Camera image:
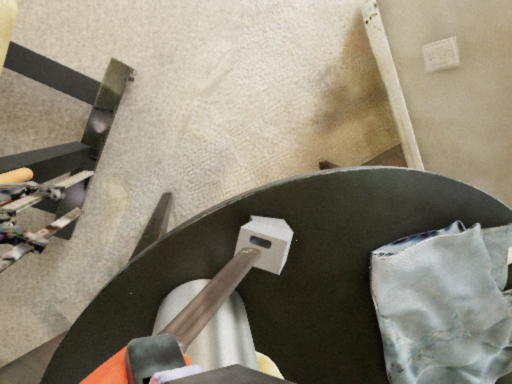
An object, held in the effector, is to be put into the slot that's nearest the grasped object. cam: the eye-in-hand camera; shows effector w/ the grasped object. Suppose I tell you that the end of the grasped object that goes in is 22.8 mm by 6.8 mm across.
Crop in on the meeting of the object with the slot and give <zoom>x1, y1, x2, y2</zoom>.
<zoom>210, 190, 310, 290</zoom>
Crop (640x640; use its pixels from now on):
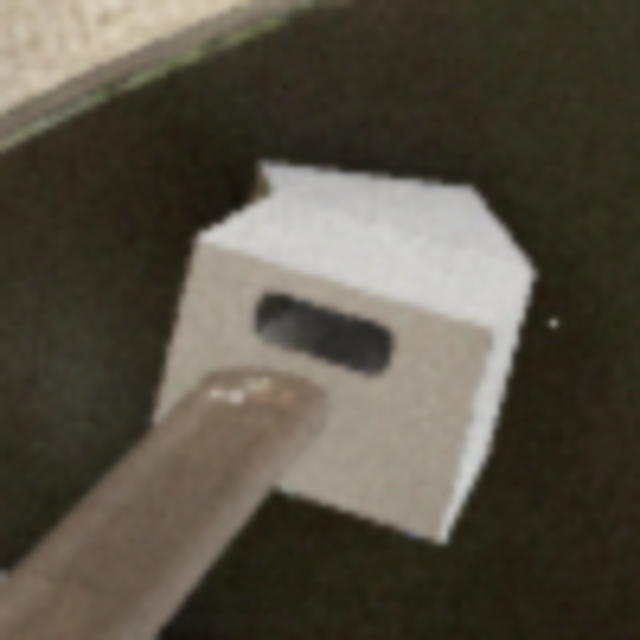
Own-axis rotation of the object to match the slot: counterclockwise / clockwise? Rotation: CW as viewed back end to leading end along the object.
Clockwise
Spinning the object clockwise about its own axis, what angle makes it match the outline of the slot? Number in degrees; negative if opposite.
8
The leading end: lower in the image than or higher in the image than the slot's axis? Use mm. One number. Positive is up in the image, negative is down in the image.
-9.2
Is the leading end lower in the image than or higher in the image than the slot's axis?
Lower
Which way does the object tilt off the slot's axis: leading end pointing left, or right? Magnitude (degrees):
Left, 1 deg
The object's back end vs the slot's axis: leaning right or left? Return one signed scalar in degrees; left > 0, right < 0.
-1
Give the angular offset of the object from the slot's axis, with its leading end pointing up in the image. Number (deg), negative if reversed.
1
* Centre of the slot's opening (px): (322, 333)
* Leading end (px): (279, 386)
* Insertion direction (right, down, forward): [0.26, -0.05, 0.96]
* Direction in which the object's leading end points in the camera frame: [0.25, -0.07, 0.97]
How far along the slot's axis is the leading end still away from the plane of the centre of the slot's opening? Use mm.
Can't tell exactly at this size: roughly 0 to 10 mm. A closer look would settle it.
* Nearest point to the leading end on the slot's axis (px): (320, 336)
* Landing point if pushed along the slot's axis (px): (282, 383)
